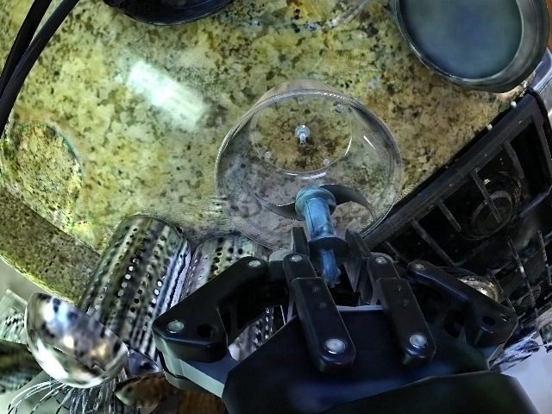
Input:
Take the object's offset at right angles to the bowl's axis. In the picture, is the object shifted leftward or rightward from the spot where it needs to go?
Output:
It's shifted rightward.

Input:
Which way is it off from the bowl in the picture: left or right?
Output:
Right

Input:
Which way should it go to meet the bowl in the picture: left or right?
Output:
Left

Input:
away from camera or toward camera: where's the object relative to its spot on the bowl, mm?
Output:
away from camera, 9 mm

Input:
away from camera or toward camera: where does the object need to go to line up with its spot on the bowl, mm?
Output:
toward camera, 9 mm
